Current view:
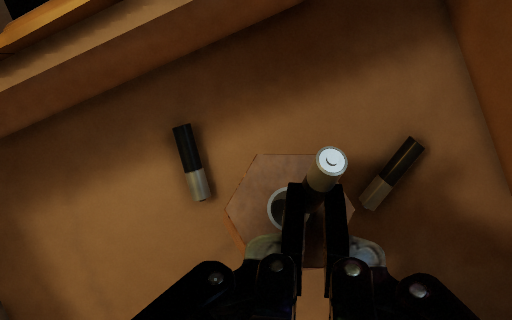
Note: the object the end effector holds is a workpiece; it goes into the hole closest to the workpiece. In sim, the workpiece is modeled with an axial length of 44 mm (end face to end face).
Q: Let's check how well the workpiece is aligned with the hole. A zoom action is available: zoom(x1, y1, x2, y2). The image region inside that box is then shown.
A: zoom(240, 150, 360, 270)
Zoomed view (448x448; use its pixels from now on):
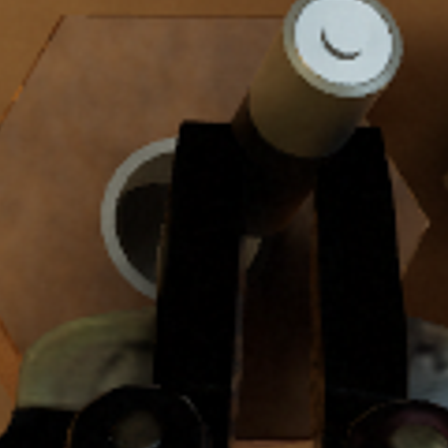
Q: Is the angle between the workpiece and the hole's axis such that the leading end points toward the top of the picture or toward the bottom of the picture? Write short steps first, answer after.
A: Leading end at [249, 192]
30 mm back along its center line: [311, 93]
If it were straight, that would be at [305, 141]
The difference has a component of 49.5 px toward the top of the picture
At about 10.59 px/mm, that's 49.5 / 10.59 = 4.7 mm
Its rear end leans asin(4.7 / 30) = 9° that way, so its leading end points toward the bottom of the picture
Final answer: Down
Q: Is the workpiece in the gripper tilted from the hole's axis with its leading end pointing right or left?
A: Left
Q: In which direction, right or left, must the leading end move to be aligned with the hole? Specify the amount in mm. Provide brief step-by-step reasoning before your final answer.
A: Leading end at [249, 192], hole at [188, 221]
Gap along the axis ≈ 0.7 mm
Pushed straight in, it lands at [248, 193]
Its miss has a component of 61.0 px right
Scale that way ≈ 9.18 px/mm
Offset = 61.0 / 9.18 = 6.6 mm
Final answer: 6.6 mm left
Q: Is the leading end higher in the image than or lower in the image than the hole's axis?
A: Higher
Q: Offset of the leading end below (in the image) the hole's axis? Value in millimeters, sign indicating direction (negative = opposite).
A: -3.1
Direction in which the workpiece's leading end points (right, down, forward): [-0.10, 0.39, 0.92]
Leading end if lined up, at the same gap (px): [189, 220]
